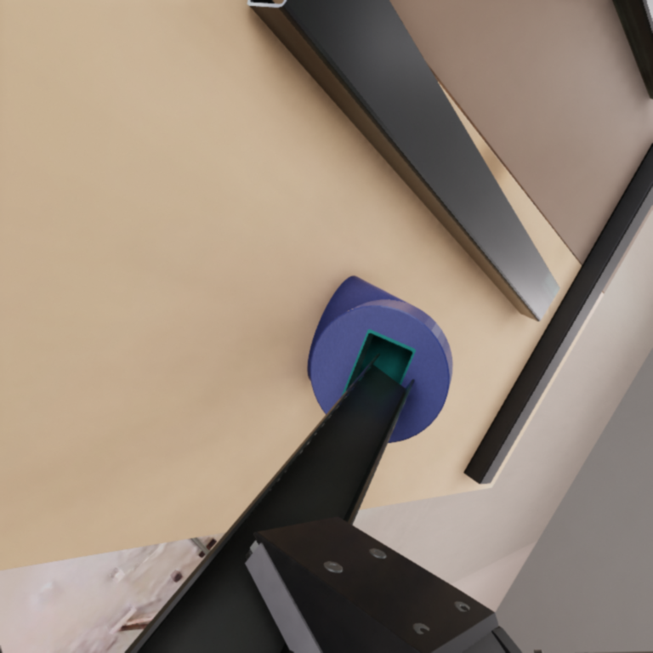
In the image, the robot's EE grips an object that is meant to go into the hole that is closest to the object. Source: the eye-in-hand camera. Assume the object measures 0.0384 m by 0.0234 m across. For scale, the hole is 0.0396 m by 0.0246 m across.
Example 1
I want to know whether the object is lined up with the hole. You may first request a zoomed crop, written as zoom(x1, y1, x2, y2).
zoom(260, 330, 500, 570)
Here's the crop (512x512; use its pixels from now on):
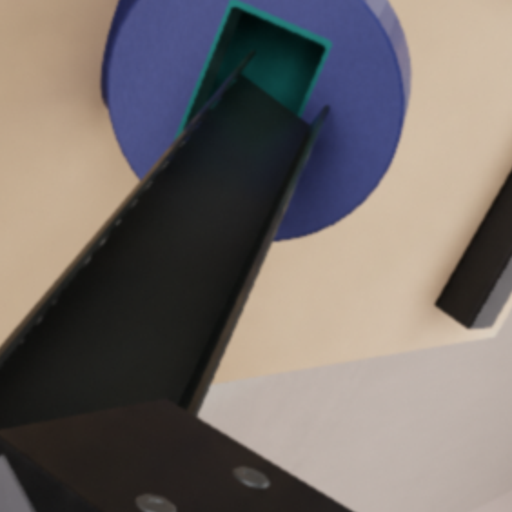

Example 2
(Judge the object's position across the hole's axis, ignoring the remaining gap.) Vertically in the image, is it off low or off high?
Low

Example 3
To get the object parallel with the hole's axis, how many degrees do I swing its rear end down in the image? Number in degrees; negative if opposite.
-0.5

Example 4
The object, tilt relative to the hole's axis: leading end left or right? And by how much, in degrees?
left, 0.9°

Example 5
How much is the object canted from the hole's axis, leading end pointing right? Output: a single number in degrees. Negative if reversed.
-0.9

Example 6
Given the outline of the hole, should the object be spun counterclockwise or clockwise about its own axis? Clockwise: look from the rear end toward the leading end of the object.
counterclockwise

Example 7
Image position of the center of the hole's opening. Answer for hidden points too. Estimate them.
(248, 98)

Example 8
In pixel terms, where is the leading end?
(246, 136)

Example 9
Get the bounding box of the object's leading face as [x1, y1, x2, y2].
[166, 47, 331, 222]

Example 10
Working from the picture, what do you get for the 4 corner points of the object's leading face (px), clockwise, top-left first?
(252, 47), (331, 106), (240, 222), (166, 165)

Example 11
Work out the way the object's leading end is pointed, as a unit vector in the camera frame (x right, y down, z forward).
[0.28, -0.17, 0.95]

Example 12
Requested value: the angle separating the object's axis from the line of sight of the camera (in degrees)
20.1°

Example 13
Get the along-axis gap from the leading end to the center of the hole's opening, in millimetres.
0.4 mm

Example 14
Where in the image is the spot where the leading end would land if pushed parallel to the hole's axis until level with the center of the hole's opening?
(247, 136)
